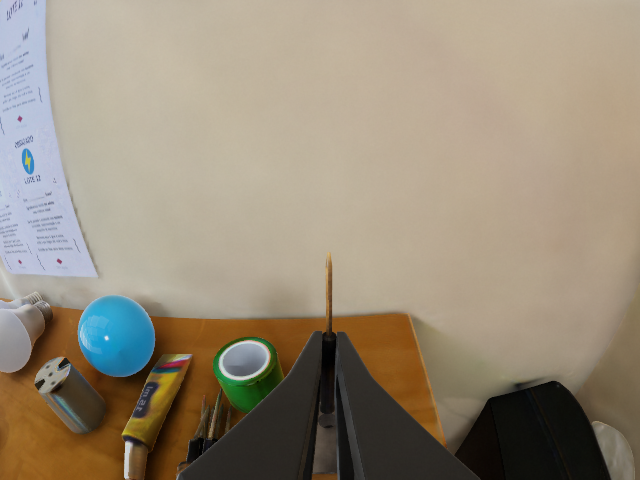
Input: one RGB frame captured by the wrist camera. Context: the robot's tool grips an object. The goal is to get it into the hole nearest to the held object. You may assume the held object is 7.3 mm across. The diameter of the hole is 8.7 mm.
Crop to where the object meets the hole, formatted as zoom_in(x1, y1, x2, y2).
zoom_in(280, 370, 380, 470)
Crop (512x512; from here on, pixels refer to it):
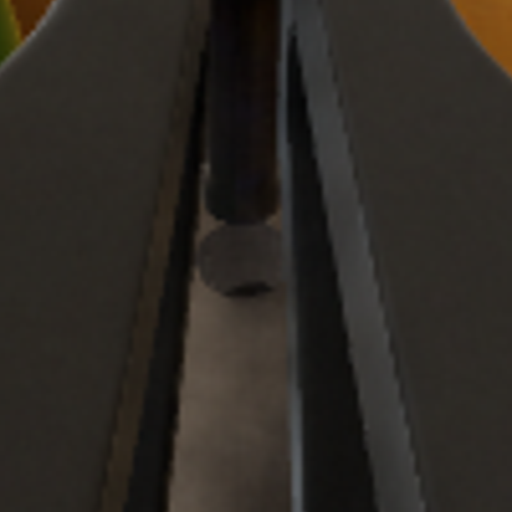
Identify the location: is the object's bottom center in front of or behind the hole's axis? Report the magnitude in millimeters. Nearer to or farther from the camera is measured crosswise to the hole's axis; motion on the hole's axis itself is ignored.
behind, 2.5 mm
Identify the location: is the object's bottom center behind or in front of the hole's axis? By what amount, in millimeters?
behind, 2.5 mm
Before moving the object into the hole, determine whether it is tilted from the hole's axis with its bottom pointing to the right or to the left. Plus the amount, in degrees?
left, 5.8°
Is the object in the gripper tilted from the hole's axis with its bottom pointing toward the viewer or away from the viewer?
toward
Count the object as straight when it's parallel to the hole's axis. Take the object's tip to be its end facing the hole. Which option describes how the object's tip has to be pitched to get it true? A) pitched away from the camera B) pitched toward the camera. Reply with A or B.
A
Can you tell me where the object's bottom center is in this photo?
(242, 198)
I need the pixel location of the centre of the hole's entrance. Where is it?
(243, 258)
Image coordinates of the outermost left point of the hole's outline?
(195, 265)
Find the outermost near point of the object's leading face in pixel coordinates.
(247, 231)
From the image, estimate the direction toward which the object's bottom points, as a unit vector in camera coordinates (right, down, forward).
[0.00, 0.93, 0.37]
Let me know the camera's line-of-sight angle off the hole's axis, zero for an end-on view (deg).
29.1°
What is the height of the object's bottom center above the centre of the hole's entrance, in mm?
7.0 mm
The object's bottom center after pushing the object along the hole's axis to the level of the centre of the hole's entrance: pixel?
(247, 235)
